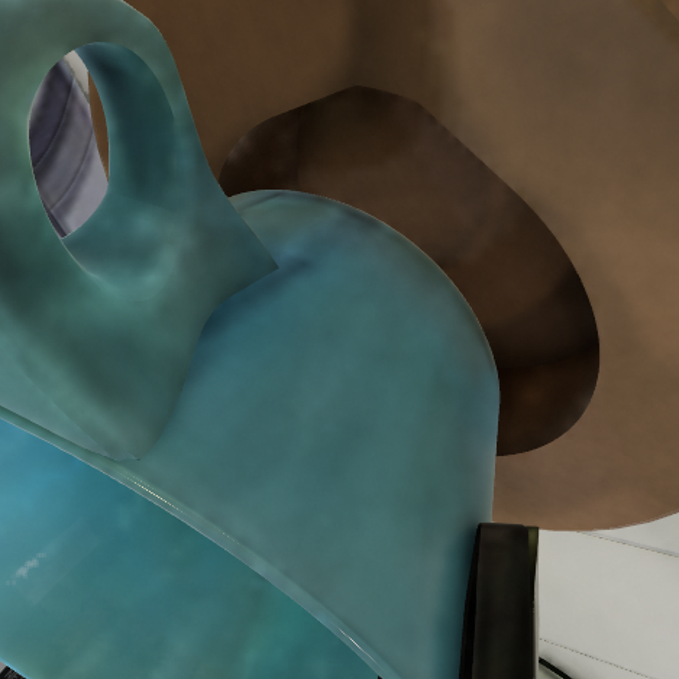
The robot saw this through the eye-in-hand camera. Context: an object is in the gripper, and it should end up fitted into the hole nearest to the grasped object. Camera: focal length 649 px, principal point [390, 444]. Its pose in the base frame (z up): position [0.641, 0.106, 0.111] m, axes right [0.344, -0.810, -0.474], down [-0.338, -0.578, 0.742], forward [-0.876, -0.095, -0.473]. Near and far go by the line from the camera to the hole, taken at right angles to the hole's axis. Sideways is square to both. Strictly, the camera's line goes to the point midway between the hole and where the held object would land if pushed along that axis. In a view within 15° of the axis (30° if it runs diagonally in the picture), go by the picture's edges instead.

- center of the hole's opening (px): [390, 318]
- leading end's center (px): [332, 357]
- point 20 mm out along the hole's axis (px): [337, 390]
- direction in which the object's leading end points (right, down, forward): [0.39, -0.67, 0.63]
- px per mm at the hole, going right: 5.1
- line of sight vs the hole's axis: 52.8 degrees
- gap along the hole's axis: 12.1 mm
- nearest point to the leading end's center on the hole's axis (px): [359, 360]
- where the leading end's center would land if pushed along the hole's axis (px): [363, 317]
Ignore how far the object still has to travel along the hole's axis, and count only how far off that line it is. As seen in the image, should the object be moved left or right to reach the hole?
Right
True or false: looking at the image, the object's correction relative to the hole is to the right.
True
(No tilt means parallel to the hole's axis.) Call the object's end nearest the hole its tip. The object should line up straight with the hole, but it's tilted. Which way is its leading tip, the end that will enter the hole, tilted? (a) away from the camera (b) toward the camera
a
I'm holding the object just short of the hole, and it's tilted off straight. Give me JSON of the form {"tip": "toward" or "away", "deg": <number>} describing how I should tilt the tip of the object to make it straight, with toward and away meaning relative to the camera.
{"tip": "toward", "deg": 11.0}
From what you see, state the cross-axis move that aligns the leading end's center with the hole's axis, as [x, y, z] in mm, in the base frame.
[4.8, -4.6, 0.0]
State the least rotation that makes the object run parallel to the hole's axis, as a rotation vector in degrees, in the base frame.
[-1, -11, 0]
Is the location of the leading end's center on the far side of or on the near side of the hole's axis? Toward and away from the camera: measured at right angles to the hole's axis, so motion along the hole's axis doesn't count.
far side
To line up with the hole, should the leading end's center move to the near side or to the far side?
near side
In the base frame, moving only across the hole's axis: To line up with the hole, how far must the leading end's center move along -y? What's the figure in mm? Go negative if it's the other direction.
4.6
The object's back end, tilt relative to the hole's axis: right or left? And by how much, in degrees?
0.1 degrees right
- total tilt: 11.0 degrees
